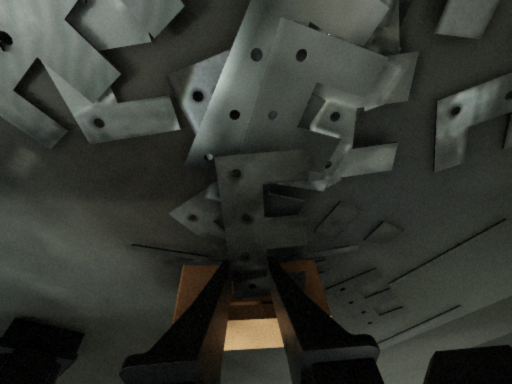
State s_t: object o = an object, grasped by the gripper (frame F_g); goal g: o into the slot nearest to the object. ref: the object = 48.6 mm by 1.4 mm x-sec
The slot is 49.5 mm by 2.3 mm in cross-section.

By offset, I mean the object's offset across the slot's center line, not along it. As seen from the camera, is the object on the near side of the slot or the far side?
far
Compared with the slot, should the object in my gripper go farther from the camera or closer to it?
It should go closer to the camera.
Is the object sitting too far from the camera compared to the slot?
Yes
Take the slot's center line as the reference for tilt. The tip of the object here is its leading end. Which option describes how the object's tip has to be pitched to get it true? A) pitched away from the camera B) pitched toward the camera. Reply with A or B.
A
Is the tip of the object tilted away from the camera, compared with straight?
No
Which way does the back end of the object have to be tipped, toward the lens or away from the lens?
Toward the lens
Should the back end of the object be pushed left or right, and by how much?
Right, 7°
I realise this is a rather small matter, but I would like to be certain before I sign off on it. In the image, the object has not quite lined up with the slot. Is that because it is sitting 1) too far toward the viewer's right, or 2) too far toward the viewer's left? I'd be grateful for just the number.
1
